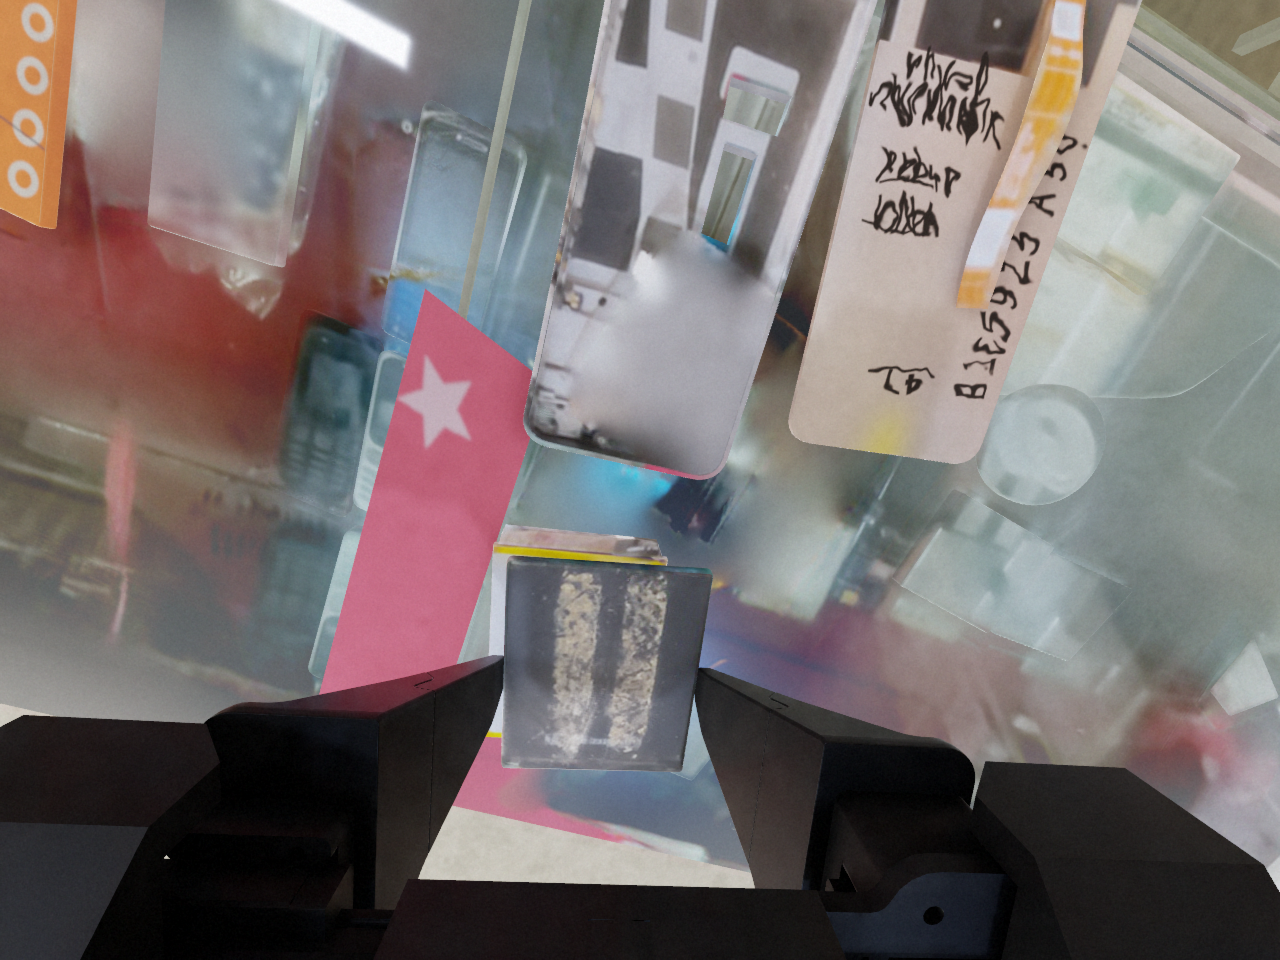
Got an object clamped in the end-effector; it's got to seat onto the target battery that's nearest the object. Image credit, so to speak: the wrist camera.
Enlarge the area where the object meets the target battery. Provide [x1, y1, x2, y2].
[420, 380, 840, 800]
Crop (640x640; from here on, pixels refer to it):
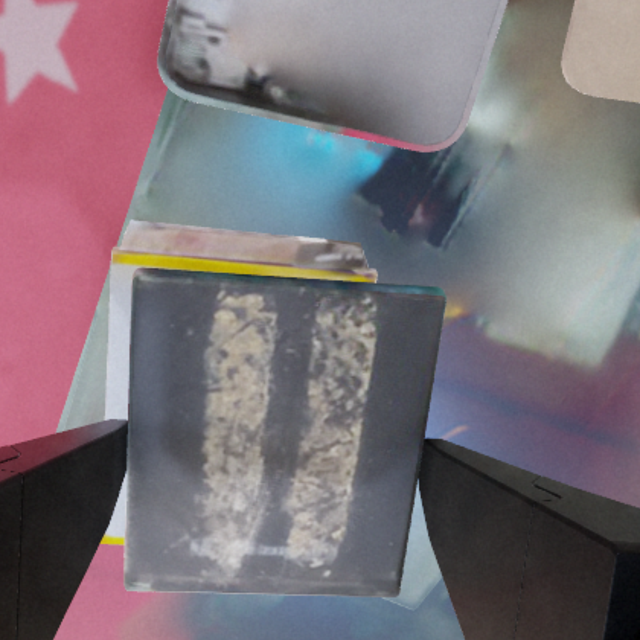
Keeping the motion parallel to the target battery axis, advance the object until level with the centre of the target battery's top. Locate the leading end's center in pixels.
(278, 373)
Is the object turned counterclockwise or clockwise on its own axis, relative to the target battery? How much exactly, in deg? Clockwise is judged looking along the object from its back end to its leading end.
Counterclockwise, 1°
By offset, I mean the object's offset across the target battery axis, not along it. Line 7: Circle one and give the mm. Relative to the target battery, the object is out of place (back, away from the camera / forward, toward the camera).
Forward, toward the camera, 12.9 mm
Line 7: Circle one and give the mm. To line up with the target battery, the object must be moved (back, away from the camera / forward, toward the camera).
Back, away from the camera, 12.9 mm
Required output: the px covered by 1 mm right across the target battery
4.2
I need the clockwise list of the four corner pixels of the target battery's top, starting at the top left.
(107, 251), (379, 274), (335, 557), (97, 546)
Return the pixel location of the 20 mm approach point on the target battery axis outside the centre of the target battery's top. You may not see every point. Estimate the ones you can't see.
(224, 477)
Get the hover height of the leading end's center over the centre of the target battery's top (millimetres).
22.8 mm
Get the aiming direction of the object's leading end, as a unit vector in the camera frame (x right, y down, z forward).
[-0.07, -0.29, 0.95]
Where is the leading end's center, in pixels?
(277, 437)
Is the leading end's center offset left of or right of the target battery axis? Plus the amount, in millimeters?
Right, 10.7 mm
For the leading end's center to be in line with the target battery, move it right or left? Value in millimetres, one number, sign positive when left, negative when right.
+10.7
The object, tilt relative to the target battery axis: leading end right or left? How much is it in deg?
0°
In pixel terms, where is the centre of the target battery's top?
(230, 417)
